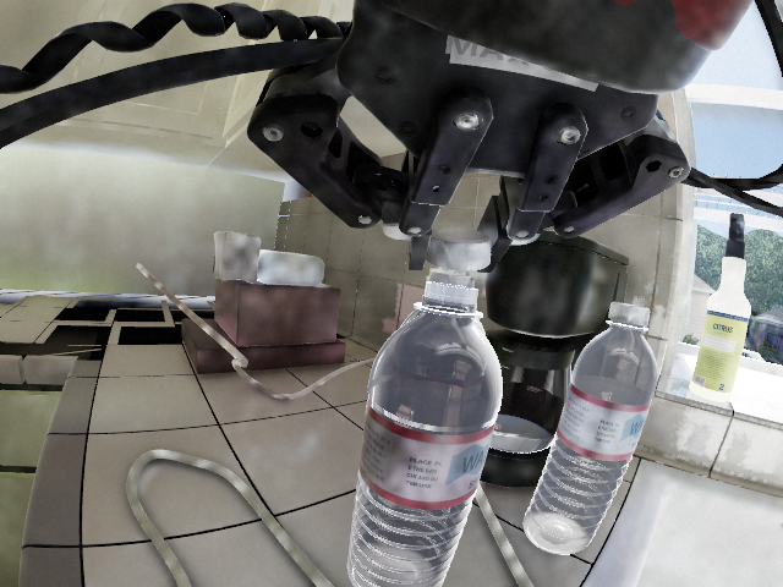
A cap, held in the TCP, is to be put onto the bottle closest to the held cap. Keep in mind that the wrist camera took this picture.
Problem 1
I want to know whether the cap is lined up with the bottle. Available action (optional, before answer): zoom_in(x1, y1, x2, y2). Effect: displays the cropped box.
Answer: zoom_in(410, 200, 540, 330)
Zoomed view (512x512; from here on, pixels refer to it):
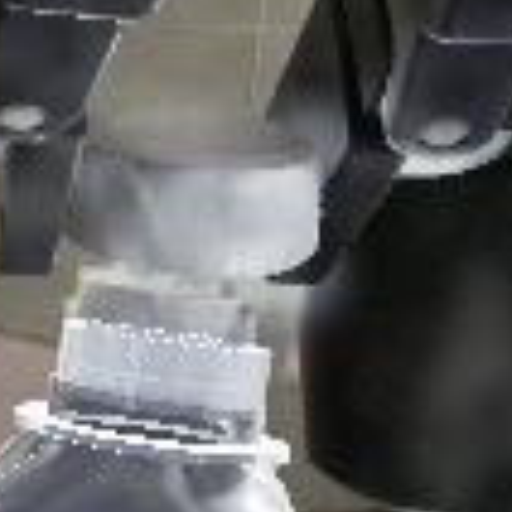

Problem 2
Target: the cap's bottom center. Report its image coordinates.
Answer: (185, 230)

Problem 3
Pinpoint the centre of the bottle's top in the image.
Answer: (166, 334)

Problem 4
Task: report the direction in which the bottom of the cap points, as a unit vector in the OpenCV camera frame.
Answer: [-0.02, 0.90, 0.43]

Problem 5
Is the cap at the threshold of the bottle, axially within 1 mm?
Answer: No

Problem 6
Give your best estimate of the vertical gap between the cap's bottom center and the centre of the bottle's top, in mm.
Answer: 12 mm

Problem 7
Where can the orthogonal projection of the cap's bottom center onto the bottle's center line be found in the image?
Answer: (181, 229)

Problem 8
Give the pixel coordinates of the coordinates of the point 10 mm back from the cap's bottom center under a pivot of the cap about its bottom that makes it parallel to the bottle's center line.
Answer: (196, 143)

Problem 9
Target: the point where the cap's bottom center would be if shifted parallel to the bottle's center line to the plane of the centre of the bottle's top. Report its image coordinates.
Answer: (170, 335)

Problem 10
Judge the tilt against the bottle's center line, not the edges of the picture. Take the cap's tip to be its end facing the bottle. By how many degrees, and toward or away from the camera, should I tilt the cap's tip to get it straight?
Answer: 21 degrees, toward the camera.
